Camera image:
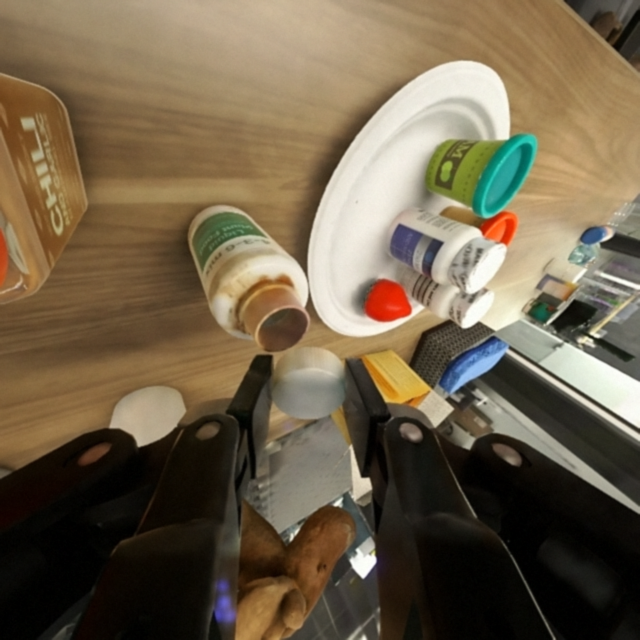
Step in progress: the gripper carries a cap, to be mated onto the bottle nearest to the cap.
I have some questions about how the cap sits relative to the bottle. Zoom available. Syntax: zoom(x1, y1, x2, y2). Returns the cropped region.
zoom(230, 260, 380, 410)
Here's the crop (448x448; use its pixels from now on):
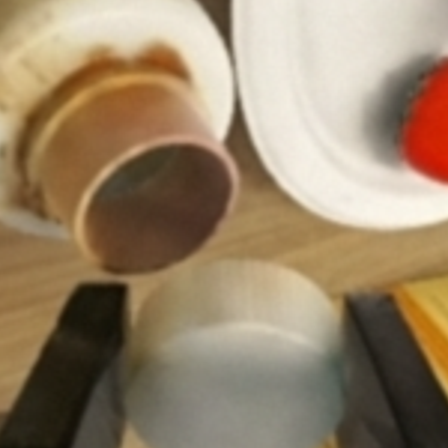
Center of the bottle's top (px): (161, 210)
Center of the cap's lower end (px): (236, 337)
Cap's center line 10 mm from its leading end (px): (236, 398)
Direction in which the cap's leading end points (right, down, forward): [-0.04, -0.54, 0.84]
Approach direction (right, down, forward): [-0.50, -0.58, 0.65]
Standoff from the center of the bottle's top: 11.5 mm
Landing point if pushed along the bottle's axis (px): (198, 278)
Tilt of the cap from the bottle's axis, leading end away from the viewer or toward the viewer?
Away
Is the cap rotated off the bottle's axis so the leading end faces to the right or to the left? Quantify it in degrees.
23 degrees right
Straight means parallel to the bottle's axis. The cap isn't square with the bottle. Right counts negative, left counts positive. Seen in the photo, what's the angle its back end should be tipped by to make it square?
-23°
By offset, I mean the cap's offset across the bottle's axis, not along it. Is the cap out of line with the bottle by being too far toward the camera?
No
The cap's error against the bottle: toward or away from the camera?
Away
